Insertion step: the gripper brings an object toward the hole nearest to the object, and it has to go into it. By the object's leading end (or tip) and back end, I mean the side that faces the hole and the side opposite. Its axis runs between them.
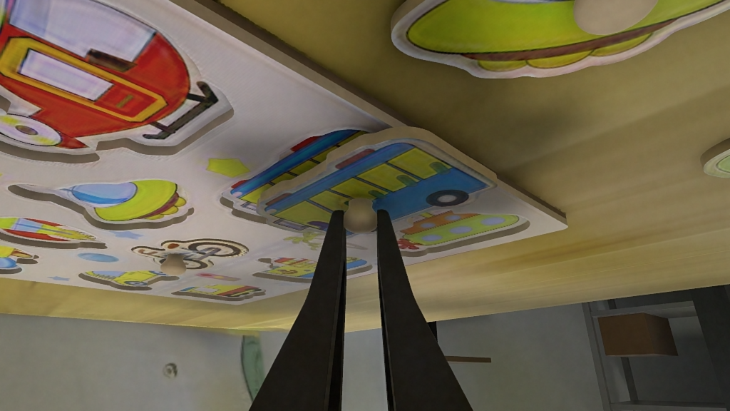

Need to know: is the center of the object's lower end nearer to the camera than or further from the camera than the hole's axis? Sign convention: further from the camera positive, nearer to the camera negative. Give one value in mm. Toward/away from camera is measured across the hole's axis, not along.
-6.0
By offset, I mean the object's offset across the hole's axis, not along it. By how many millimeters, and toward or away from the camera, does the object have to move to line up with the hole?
6.0 mm away from the camera.
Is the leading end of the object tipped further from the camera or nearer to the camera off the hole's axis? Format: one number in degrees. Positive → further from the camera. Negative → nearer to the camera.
0
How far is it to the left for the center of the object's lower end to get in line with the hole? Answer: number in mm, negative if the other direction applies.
13.9
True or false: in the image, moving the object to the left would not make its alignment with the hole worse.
True
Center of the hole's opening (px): [321, 195]
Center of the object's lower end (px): [362, 195]
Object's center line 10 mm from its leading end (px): [362, 223]
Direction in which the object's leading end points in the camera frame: [0.00, -0.92, 0.39]
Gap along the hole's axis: 2.4 mm
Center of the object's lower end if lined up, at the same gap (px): [321, 201]
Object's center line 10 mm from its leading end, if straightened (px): [362, 223]
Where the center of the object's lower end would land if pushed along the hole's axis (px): [362, 188]
